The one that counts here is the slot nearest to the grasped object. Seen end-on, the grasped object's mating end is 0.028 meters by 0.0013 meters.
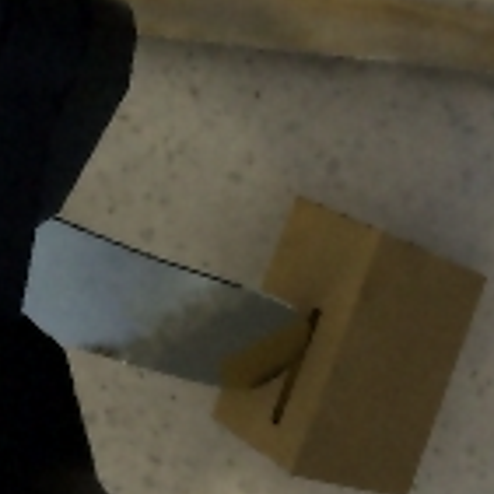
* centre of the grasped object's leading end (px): (296, 357)
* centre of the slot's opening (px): (295, 365)
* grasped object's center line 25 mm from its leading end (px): (229, 338)
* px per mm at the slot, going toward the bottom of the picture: 4.3
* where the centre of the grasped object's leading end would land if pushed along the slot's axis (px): (296, 358)
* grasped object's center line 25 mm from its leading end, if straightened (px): (229, 338)

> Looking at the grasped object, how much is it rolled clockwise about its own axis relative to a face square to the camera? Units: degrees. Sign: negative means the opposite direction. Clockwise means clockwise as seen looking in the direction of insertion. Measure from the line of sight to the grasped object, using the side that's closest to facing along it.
33.4

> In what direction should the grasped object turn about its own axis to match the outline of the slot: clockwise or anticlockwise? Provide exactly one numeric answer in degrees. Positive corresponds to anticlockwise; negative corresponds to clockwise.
21.1

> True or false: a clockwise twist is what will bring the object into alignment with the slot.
False

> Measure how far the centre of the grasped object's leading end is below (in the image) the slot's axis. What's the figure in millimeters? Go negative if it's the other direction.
-1.7
